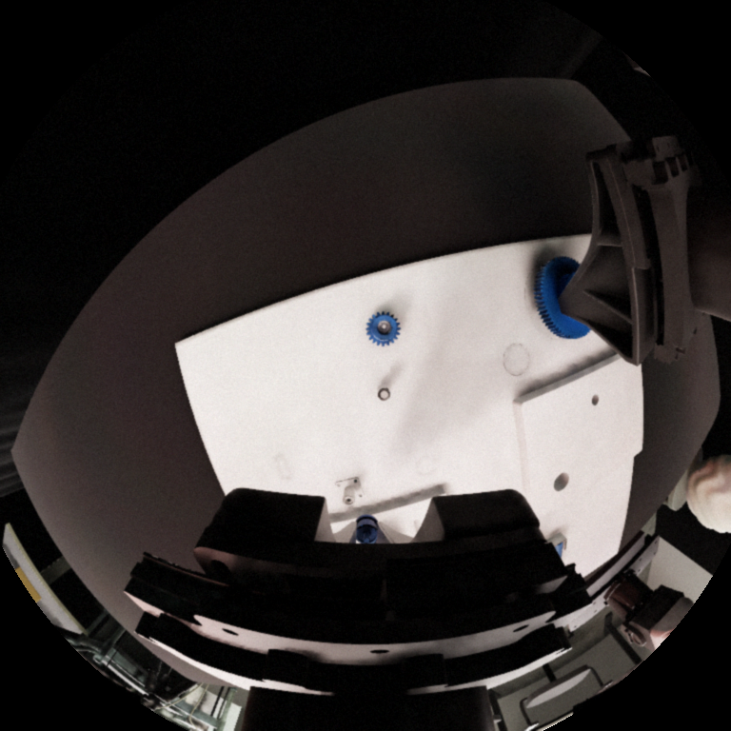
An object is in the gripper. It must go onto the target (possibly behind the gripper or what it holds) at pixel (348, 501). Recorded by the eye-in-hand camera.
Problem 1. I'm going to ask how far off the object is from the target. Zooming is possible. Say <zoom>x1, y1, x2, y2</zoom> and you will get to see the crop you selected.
<zoom>330, 480, 430, 580</zoom>
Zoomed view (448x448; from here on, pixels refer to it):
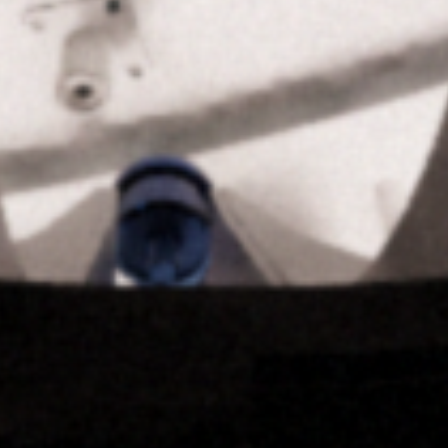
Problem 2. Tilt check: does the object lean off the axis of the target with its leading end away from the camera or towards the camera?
Away
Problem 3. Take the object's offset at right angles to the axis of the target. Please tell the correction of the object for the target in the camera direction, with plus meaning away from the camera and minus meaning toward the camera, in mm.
-2.8 mm
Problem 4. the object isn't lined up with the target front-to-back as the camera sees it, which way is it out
back, away from the camera
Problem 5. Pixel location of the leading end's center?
(162, 201)
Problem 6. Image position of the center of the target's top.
(82, 96)
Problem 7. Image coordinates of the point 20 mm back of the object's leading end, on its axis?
(163, 265)
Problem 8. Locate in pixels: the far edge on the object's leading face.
(159, 247)
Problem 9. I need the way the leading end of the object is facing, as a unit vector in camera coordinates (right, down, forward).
[-0.01, 0.15, 0.99]
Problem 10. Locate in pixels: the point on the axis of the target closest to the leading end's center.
(74, 181)
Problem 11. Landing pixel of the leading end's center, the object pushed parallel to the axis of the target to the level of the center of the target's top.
(160, 114)
